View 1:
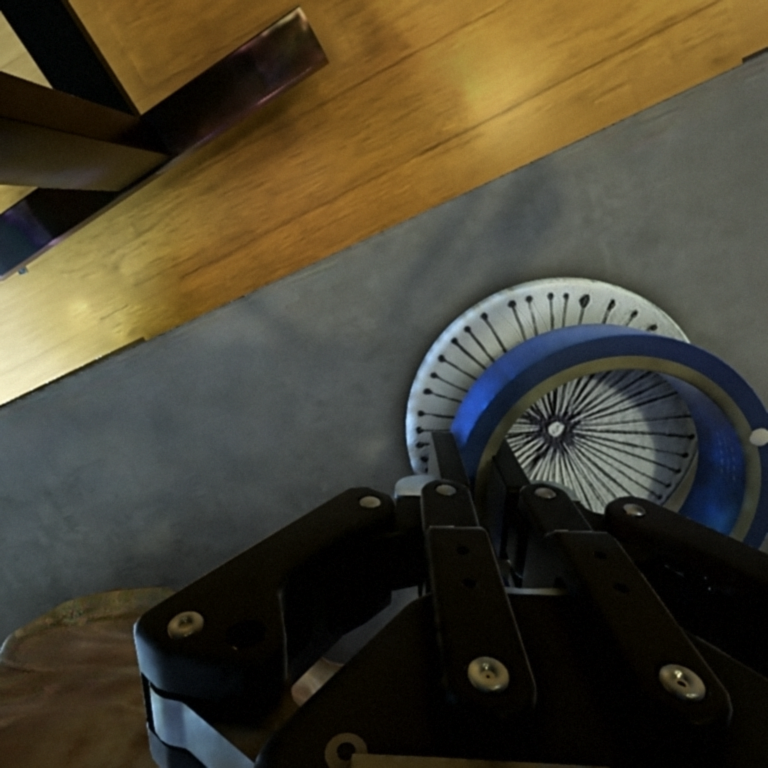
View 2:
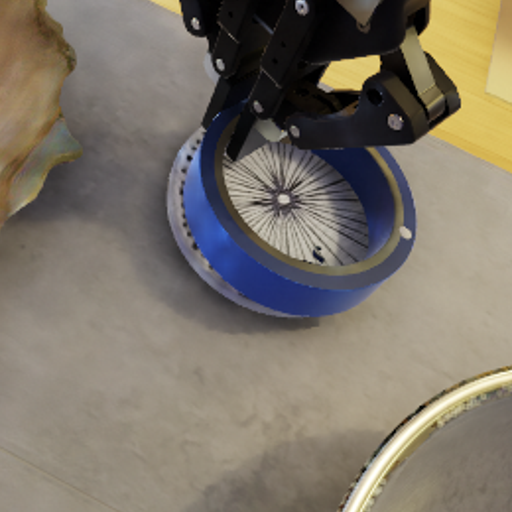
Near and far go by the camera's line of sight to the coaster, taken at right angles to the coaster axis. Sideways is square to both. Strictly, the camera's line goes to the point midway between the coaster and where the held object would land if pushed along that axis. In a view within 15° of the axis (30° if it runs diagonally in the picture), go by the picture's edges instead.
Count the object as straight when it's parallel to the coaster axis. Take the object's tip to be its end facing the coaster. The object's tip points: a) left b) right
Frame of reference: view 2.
a
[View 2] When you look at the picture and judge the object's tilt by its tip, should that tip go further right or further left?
The tip should go further right.
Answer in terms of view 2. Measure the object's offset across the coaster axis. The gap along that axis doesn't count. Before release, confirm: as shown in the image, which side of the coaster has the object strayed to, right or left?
Right
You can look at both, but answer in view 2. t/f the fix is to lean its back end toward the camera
true
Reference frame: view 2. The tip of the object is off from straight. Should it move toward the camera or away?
away
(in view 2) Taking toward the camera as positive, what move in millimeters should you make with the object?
-10.1 mm
